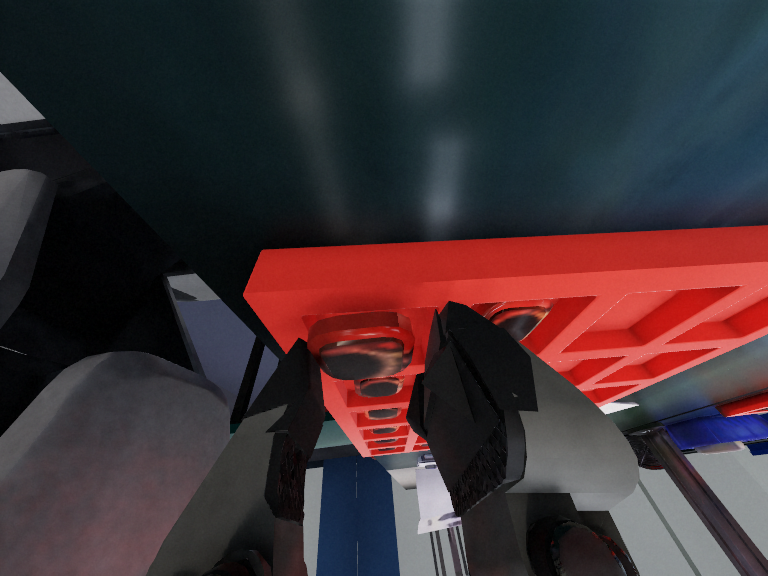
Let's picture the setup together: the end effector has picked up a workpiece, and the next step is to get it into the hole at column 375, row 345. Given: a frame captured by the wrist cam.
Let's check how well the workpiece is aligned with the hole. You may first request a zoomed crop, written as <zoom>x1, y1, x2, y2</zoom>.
<zoom>60, 100, 500, 540</zoom>
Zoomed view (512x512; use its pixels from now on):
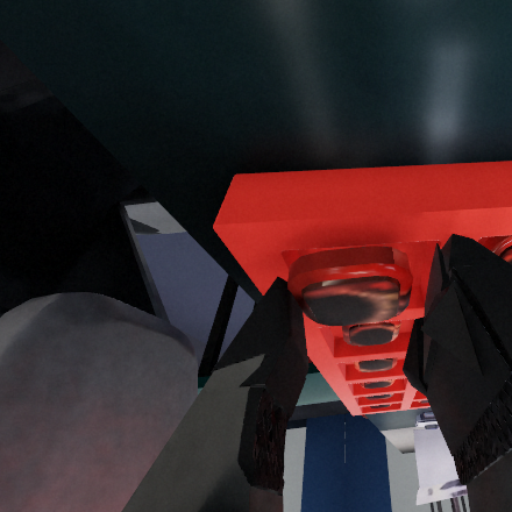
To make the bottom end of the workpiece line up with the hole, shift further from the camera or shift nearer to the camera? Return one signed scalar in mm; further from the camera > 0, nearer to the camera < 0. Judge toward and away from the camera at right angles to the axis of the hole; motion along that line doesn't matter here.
22.5
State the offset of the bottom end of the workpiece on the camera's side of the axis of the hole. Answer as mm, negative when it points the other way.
22.5
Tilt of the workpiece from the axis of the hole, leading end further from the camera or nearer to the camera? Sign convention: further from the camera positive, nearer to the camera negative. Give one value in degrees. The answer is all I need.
-4
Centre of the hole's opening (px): [366, 285]
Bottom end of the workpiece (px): [353, 276]
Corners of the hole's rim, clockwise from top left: [279, 251], [444, 238], [425, 308], [312, 318]
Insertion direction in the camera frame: [-0.09, -0.74, 0.67]
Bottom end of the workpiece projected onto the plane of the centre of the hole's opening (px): [352, 252]
